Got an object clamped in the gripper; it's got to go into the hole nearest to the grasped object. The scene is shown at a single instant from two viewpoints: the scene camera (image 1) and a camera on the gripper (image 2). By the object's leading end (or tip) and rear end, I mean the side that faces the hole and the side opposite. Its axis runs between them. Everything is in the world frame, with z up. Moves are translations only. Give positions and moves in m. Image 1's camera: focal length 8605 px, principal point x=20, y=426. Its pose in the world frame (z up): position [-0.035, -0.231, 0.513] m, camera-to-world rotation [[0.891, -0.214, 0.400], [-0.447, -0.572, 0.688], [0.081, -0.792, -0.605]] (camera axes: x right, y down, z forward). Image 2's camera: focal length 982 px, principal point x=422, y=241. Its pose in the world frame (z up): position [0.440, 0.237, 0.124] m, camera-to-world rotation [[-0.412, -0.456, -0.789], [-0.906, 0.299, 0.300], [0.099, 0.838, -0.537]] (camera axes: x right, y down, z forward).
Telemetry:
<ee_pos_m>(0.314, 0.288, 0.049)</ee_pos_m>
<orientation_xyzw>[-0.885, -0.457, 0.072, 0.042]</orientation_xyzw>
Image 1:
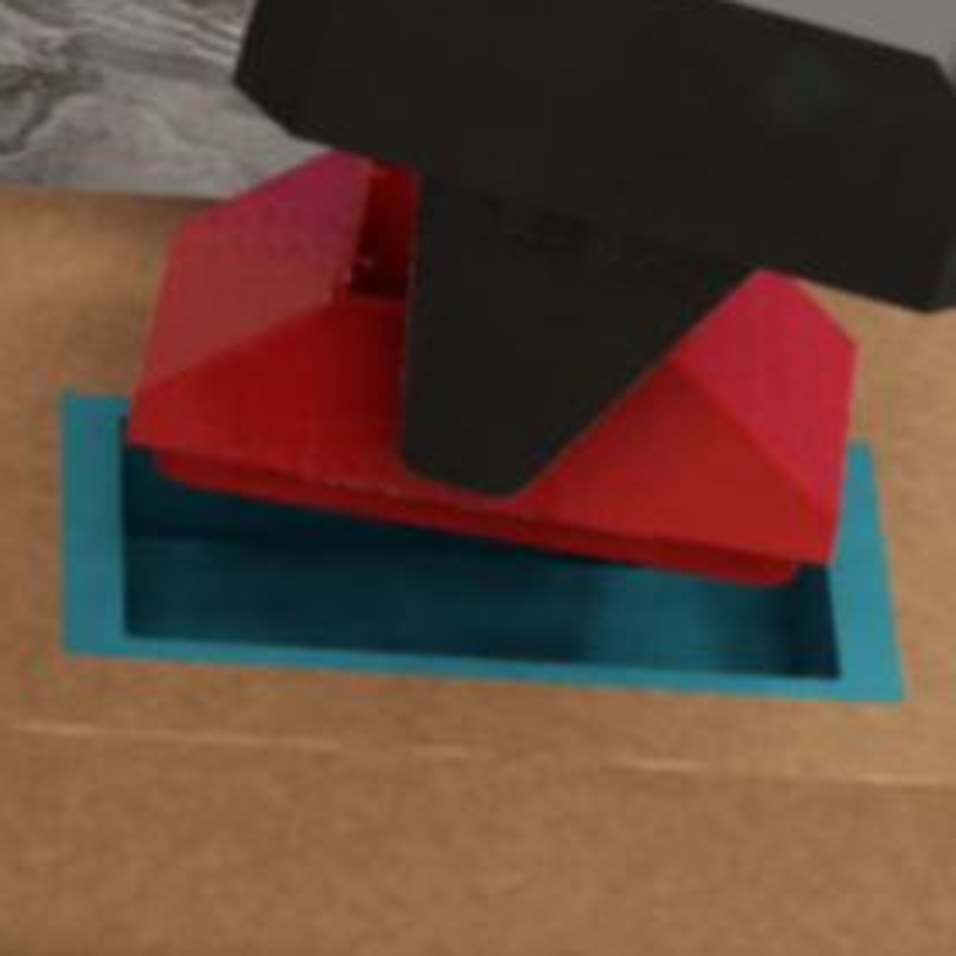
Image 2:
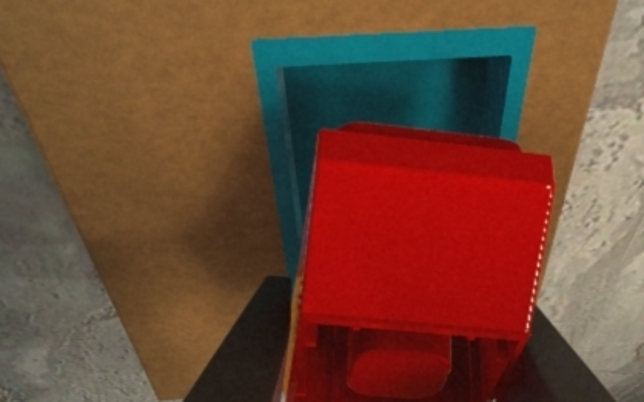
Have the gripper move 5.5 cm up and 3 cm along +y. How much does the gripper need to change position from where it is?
(0.000, 0.030, 0.055)
